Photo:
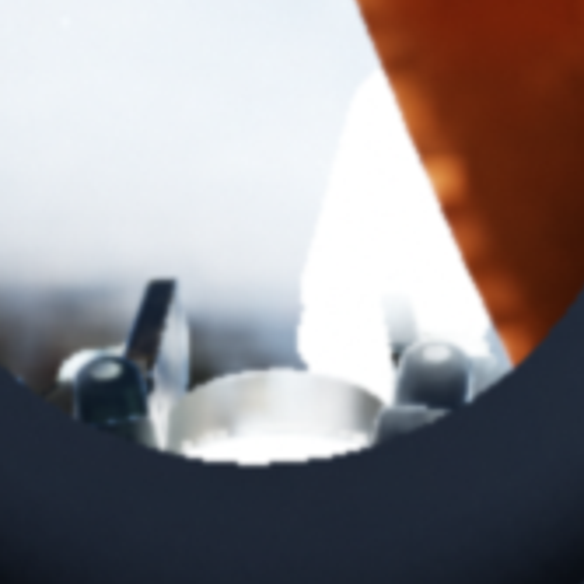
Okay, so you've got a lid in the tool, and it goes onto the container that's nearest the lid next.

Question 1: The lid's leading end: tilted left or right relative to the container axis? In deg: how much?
14° left
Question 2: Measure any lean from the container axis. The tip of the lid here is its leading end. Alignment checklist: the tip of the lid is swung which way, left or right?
left
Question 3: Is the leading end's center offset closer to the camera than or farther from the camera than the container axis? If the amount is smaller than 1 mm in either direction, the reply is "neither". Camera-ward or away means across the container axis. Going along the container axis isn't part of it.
neither
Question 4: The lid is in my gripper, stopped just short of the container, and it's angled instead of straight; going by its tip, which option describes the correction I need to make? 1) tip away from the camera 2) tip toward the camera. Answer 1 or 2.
1
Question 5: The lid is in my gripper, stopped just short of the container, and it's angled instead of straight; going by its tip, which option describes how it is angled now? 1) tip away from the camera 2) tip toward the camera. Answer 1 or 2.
2
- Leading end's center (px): (278,431)
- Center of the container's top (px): (387,352)
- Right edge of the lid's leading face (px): (392,432)
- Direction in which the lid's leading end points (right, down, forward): [0.01, -0.71, 0.70]
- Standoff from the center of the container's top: 2.57 cm
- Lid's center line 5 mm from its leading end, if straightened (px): (272,452)
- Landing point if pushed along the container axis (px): (307,333)
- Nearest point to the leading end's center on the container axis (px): (366,452)
